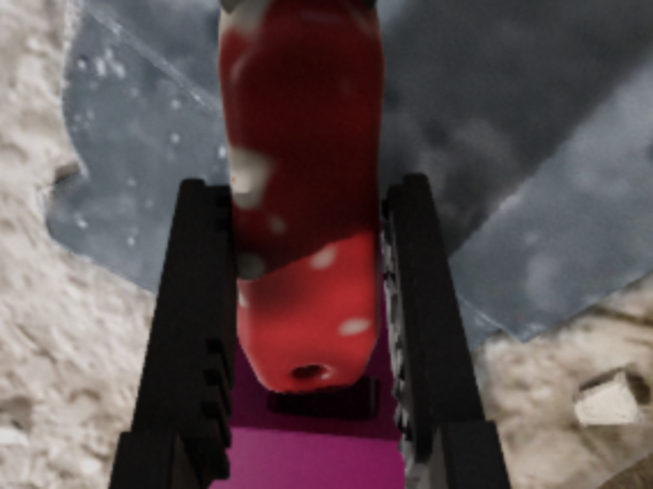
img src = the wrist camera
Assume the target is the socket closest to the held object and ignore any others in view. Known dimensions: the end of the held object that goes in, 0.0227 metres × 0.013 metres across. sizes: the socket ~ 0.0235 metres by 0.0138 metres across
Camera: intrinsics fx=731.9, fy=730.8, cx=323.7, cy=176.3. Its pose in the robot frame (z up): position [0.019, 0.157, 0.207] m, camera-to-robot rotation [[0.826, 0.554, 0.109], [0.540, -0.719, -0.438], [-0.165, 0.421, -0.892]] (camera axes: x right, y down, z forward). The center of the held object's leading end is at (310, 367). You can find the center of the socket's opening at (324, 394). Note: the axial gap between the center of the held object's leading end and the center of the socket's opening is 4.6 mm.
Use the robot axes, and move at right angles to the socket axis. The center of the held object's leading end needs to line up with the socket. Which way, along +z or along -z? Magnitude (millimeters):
+z, 3 mm
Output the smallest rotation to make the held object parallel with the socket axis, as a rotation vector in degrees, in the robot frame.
[-23, -16, 6]
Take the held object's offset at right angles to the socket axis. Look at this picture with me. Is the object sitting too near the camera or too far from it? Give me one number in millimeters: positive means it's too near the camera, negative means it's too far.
-3 mm
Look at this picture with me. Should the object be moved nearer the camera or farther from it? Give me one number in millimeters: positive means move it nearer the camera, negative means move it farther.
+3 mm
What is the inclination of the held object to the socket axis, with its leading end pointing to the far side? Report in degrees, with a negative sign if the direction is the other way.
28
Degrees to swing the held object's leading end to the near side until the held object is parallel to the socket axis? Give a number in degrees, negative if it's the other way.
28
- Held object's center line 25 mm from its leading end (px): (308, 315)
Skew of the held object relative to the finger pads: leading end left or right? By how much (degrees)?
0°
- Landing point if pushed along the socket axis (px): (310, 384)
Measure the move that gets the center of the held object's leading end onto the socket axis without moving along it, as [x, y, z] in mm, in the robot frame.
[2.9, 2.0, 2.7]
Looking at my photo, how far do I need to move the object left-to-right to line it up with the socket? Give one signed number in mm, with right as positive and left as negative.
+3 mm
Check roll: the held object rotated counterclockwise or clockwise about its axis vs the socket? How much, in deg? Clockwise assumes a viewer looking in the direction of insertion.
Counterclockwise, 11°
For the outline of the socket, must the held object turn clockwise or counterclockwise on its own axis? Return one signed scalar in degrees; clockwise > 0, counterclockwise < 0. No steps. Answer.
11
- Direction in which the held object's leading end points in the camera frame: [0.00, 0.60, 0.80]
